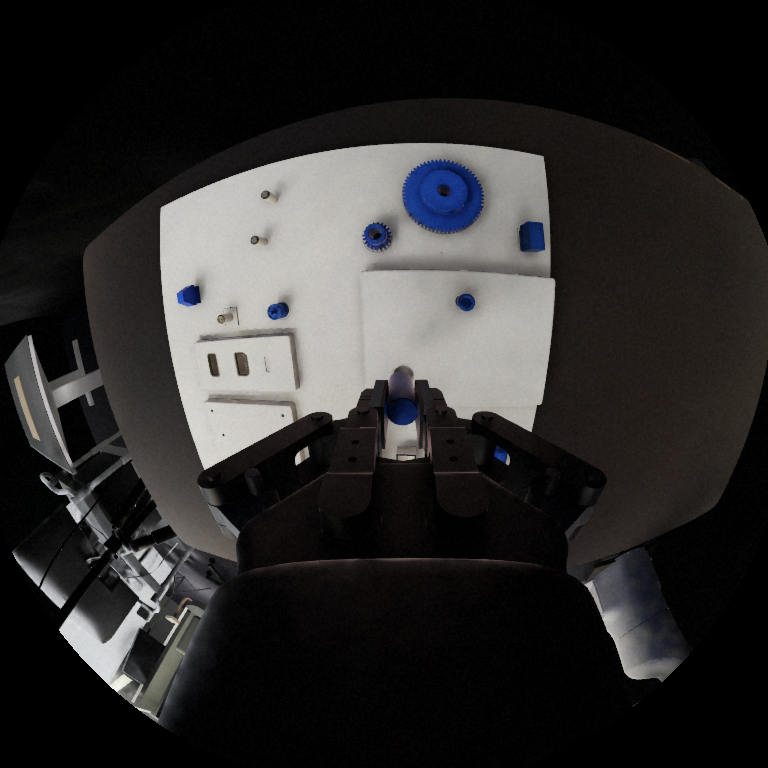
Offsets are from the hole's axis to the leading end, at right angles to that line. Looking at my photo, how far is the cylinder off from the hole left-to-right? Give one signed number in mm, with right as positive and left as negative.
-1.2 mm
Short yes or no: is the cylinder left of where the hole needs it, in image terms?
Yes
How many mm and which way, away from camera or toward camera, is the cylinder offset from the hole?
6.2 mm toward the camera.
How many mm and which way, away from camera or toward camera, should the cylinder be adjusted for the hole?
6.2 mm away from the camera.
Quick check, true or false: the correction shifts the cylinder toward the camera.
False
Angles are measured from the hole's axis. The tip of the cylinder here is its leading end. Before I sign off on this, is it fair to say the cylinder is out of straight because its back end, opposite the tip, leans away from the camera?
No
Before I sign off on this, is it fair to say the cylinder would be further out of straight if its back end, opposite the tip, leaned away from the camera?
No
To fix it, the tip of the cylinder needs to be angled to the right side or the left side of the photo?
It needs to be angled to the right side.
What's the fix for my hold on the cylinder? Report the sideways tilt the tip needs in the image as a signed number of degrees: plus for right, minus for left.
4°
